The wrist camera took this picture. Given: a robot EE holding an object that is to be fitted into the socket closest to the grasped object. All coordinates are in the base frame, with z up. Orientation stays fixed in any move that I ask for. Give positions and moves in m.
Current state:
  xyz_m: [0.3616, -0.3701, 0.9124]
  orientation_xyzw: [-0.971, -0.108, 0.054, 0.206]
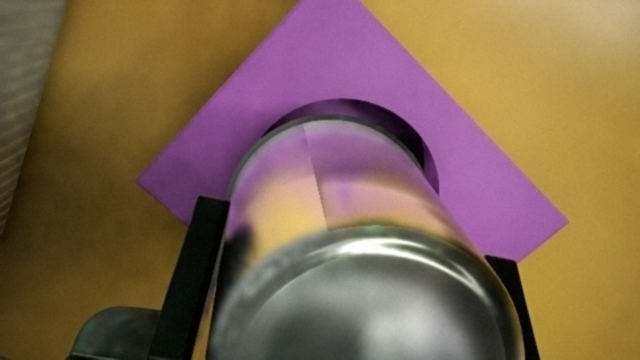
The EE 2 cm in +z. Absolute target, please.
[0.3616, -0.3701, 0.9324]
